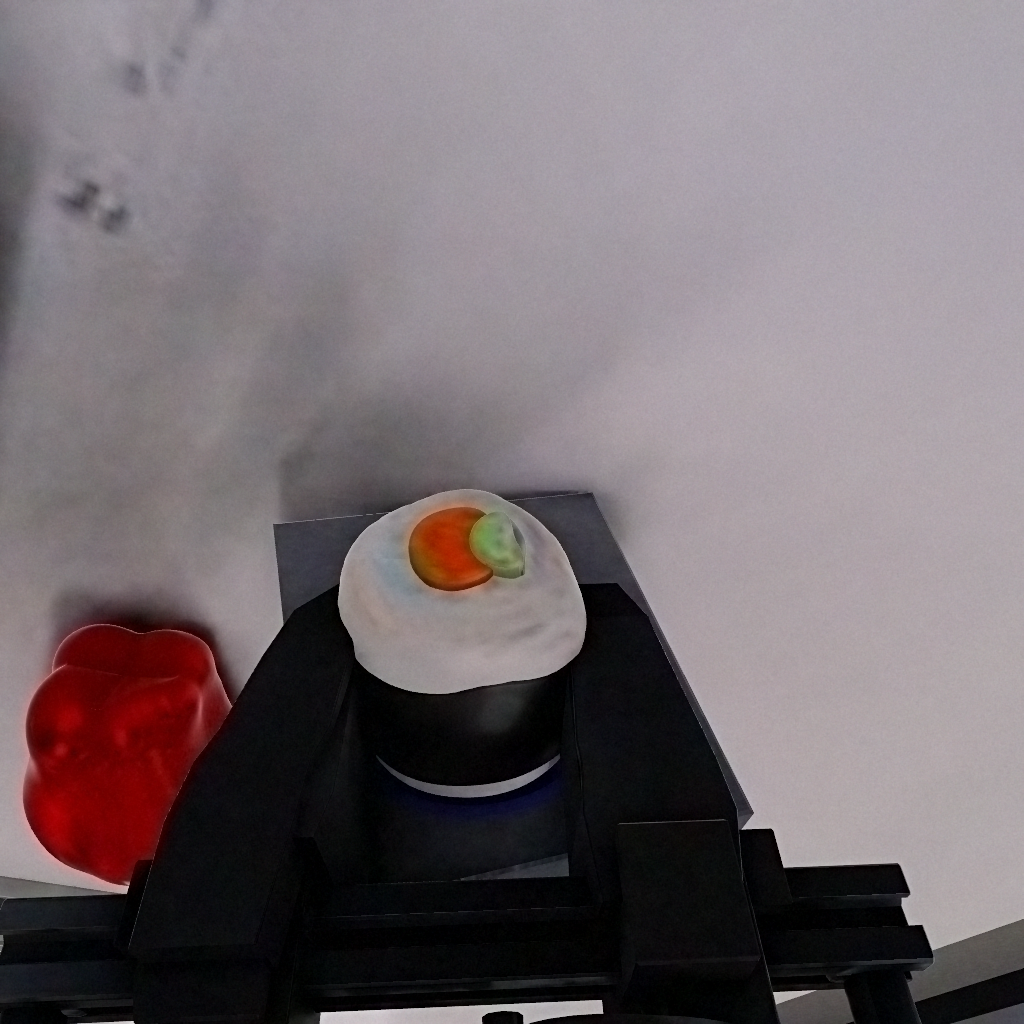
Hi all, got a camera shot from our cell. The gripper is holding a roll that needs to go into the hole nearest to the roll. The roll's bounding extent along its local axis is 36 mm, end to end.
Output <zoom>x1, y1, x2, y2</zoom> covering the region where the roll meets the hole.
<zoom>300, 500, 740, 940</zoom>
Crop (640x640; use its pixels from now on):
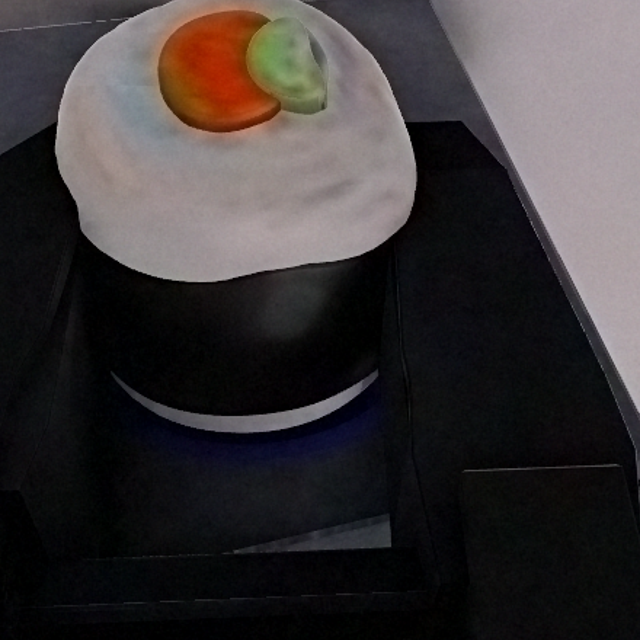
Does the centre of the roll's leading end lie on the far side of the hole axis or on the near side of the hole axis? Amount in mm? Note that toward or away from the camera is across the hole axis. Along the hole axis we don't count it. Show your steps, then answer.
Leading end at [248, 302], hole at [245, 299]
Gap along the axis ≈ 2.5 mm
Pushed straight in, it lands at [245, 314]
Its miss has a component of 15.4 px to the near side
Scale that way ≈ 7.67 px/mm
Offset = 15.4 / 7.67 = 2.0 mm
So: 2.0 mm to the near side
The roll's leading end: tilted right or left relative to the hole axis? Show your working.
Leading end at [248, 302]
30 mm back along its center line: [238, 120]
If it were straight, that would be at [279, 130]
The difference has a component of 42.2 px left
At about 10.61 px/mm, that's 42.2 / 10.61 = 4.0 mm
Its back end leans asin(4.0 / 30) = 8° that way, so its leading end points right
So: Right
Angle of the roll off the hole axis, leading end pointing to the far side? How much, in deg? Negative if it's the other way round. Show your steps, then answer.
If it were straight, the roll would be seen about 32° from end-on
It's seen about 34° from end-on
Its back end leans 34 - 32 = 2° to the far side, so its leading end points to the near side
So: -2
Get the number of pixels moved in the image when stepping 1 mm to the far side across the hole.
7.6
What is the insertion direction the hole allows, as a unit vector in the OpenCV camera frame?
[-0.14, 0.71, 0.69]
